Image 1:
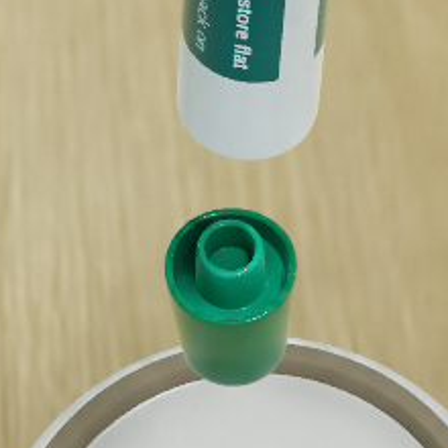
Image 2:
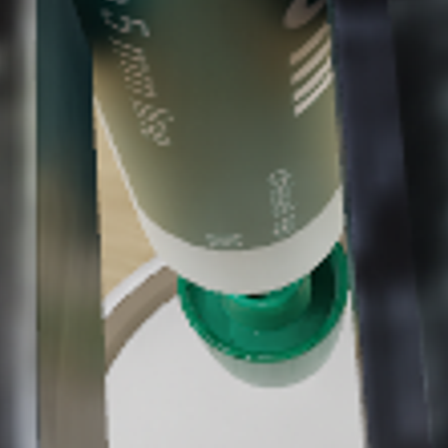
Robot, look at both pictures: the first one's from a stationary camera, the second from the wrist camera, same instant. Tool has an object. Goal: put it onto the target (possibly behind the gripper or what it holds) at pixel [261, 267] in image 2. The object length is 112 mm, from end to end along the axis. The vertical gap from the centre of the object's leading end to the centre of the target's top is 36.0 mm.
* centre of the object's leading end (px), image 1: [247, 102]
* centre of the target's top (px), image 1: [229, 247]
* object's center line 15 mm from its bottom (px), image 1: [252, 36]
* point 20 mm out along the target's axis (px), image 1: [226, 174]
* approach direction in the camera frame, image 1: [0.03, 0.56, 0.82]
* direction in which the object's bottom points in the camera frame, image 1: [-0.03, 0.59, 0.81]
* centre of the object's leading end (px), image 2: [243, 194]
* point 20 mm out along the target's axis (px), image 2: [250, 213]
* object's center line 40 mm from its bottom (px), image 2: [215, 47]
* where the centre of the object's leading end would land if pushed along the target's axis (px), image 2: [263, 295]
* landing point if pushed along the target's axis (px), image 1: [251, 239]
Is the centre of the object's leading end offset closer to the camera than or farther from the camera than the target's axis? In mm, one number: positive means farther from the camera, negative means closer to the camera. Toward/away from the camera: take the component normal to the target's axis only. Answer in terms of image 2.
-3.2
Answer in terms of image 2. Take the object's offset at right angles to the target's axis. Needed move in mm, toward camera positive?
-3.2 mm
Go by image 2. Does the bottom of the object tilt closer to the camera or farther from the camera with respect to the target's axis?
farther
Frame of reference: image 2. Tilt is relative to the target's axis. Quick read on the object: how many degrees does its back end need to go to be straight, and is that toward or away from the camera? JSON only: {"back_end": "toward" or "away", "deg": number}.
{"back_end": "away", "deg": 4}
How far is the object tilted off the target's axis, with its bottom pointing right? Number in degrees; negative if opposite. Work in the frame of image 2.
0
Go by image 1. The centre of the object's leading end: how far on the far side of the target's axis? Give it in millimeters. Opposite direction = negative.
+1.1
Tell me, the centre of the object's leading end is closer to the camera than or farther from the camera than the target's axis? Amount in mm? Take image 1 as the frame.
farther, 1.1 mm
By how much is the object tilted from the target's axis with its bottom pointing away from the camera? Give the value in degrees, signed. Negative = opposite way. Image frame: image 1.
-2
